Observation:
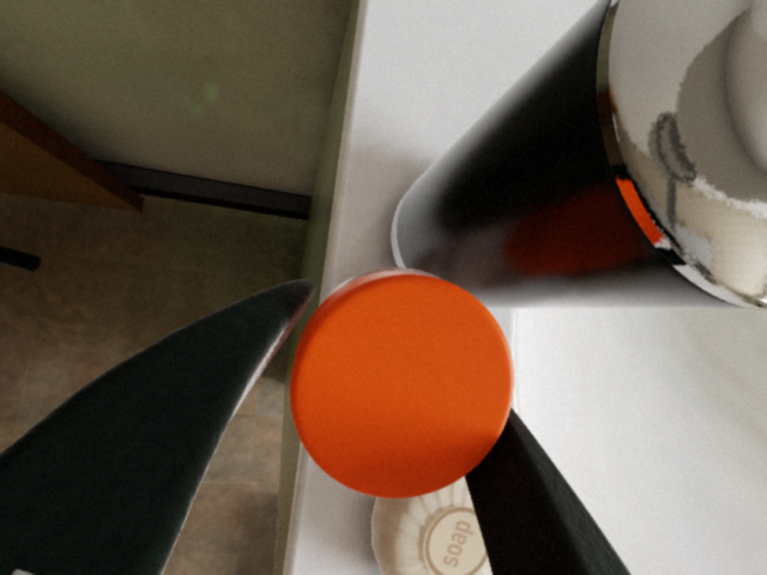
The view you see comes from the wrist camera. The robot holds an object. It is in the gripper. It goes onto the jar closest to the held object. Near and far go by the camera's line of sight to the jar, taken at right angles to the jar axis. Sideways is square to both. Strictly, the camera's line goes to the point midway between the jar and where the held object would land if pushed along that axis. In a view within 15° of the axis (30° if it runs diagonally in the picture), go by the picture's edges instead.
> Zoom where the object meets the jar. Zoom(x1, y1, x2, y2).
zoom(220, 210, 550, 540)
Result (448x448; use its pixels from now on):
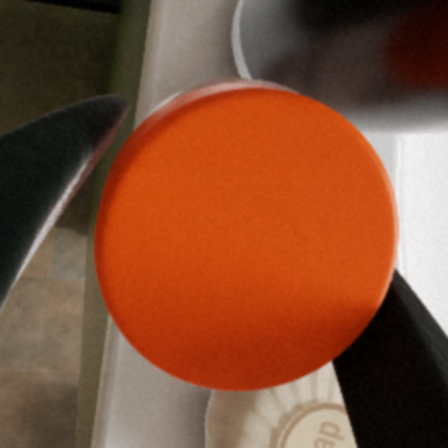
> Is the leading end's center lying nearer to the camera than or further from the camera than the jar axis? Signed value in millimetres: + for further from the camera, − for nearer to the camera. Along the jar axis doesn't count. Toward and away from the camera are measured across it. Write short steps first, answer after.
Leading end at (236, 216), jar at (251, 184)
Gap along the axis ≈ 16.1 mm
Pushed straight on, it lands at (218, 206)
Its miss has a component of 22.0 px nearer to the camera
Scale that way ≈ 4.07 px/mm
Offset = 22.0 / 4.07 = 5.4 mm
=> -5.4
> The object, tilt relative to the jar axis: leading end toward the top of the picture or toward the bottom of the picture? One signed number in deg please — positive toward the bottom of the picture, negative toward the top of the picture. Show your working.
Leading end at (236, 216)
10 mm back along its center line: (246, 232)
If it were straight, that would be at (250, 224)
The difference has a component of 8.4 px toward the bottom of the picture
At about 5.41 px/mm, that's 8.4 / 5.41 = 1.6 mm
Its tail end leans asin(1.6 / 10) = 9° that way, so its leading end points toward the top of the picture
=> -9
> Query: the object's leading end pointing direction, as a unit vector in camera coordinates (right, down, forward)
[-0.16, -0.09, 0.98]
